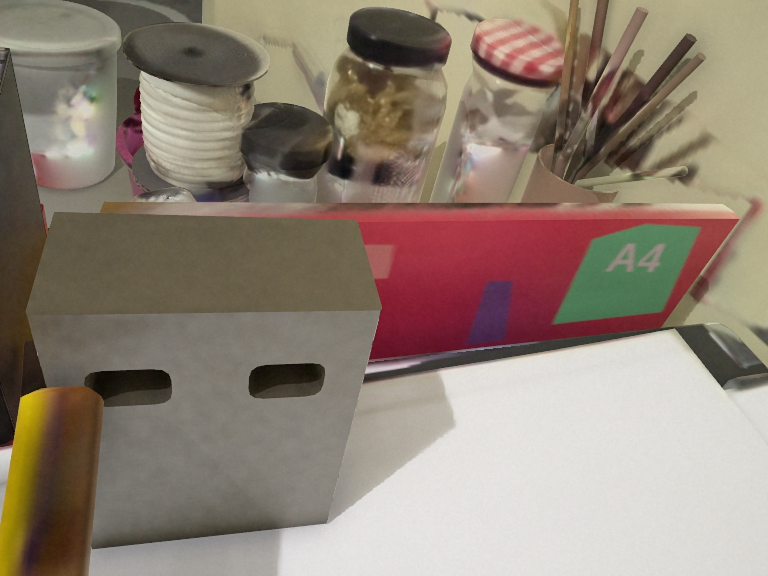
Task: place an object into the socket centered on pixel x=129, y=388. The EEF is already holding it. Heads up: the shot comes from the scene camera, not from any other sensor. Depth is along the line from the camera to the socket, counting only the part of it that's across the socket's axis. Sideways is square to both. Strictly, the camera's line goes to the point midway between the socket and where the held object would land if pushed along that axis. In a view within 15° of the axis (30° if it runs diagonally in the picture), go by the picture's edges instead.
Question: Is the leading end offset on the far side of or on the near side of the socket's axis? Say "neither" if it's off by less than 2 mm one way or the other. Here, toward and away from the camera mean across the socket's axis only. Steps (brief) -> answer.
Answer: Leading end at [64, 391], socket at [129, 388]
Gap along the axis ≈ 6.7 mm
Pushed straight in, it lands at [70, 364]
Its miss has a component of 19.4 px to the near side
Scale that way ≈ 3.09 px/mm
Offset = 19.4 / 3.09 = 6.3 mm
Answer: near side
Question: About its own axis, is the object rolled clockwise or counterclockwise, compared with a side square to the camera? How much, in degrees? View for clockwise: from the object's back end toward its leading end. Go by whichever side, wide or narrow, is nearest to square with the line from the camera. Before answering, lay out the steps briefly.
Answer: Across its leading end, its midline runs from [27, 393] to [100, 389]
Square to the camera, that would run from [26, 390] to [101, 392]
So it's rolled about 15° counterclockwise
Answer: 15° counterclockwise
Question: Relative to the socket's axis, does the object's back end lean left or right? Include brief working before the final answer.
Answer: Leading end at [64, 391]
30 mm back along its center line: [44, 558]
If it were straight, that would be at [34, 542]
The difference has a component of 9.9 px right
At about 6.89 px/mm, that's 9.9 / 6.89 = 1.4 mm
Its back end leans asin(1.4 / 30) = 3° that way, so its leading end points left
Answer: right
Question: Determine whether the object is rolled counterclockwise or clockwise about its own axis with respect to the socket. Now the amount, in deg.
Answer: 3° counterclockwise
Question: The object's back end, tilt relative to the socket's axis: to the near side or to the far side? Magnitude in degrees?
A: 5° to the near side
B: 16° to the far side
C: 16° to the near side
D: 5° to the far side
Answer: B
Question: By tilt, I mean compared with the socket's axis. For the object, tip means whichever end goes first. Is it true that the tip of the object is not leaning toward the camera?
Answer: No
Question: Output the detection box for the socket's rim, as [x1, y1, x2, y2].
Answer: [81, 368, 172, 407]
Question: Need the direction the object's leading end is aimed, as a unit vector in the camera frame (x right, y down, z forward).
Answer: [-0.14, -0.86, 0.49]
